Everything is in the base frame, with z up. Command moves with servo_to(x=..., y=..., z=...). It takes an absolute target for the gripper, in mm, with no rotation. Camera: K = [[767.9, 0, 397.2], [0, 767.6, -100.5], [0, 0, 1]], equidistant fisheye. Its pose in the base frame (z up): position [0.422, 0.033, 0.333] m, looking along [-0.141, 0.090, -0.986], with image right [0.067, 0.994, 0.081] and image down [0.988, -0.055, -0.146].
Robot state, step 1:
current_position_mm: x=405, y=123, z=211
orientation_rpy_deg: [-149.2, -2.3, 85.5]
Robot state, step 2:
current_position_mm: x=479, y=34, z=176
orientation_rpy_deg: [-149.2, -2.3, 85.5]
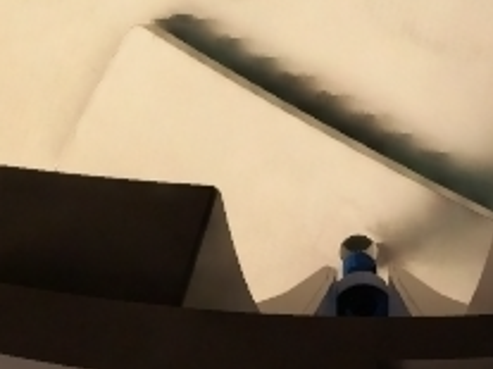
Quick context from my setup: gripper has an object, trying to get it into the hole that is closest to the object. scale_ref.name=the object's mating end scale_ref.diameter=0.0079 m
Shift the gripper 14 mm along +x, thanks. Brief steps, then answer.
Now at x=479, y=34, z=176
Move by x=14, y=0, z=0
x: 479 + 14 = 493
y: 34 + 0 = 34
z: 176 + 0 = 176
So: servo_to(x=493, y=34, z=176)
